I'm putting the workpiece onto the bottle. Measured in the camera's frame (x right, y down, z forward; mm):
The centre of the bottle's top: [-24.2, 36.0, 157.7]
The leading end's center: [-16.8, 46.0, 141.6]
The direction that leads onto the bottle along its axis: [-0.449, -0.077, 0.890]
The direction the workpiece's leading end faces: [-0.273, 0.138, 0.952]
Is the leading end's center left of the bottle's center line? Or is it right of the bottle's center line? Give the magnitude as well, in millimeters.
Left, 1 mm
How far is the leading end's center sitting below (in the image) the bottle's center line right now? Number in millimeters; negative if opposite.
+9
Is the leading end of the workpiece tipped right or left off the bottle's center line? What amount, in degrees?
Right, 10°
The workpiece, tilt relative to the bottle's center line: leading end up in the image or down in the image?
Down
